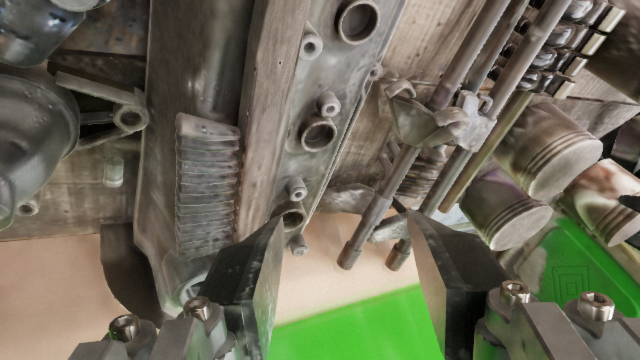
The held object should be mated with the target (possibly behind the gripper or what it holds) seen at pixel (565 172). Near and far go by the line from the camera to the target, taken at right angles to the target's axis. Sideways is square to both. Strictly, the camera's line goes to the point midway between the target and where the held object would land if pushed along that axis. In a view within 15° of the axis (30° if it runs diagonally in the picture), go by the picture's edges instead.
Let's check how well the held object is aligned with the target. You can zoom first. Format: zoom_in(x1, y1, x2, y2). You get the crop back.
zoom_in(470, 90, 640, 260)
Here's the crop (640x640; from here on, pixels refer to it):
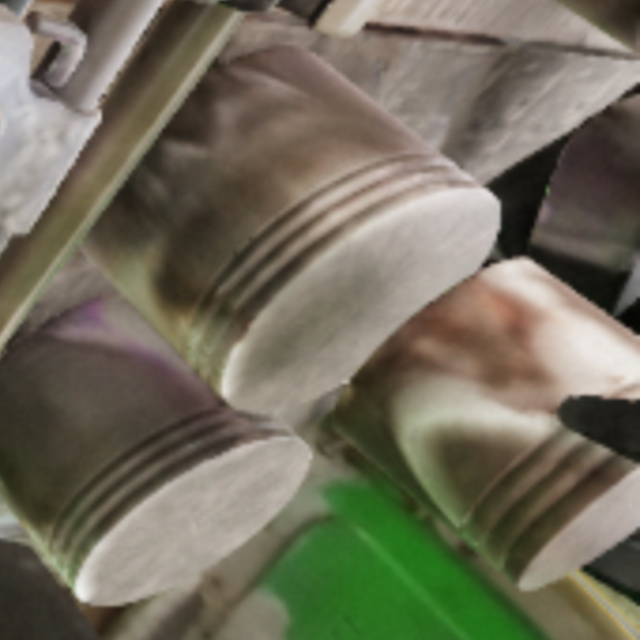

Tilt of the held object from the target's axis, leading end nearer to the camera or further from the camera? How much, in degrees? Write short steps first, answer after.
If it were straight, the held object would be seen about 71° from end-on
It's seen about 74° from end-on
Its back end leans 74 - 71 = 3° further from the camera, so its leading end points nearer to the camera
Answer: Nearer, 3°

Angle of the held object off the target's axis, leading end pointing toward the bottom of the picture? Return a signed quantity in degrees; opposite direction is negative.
4

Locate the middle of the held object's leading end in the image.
(430, 348)

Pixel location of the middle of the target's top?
(359, 308)

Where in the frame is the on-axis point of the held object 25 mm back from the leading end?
(522, 420)

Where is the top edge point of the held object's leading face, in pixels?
(532, 261)

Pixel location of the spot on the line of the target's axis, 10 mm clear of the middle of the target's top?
(389, 336)

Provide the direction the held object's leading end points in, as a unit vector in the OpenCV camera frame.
[-0.42, -0.66, 0.62]
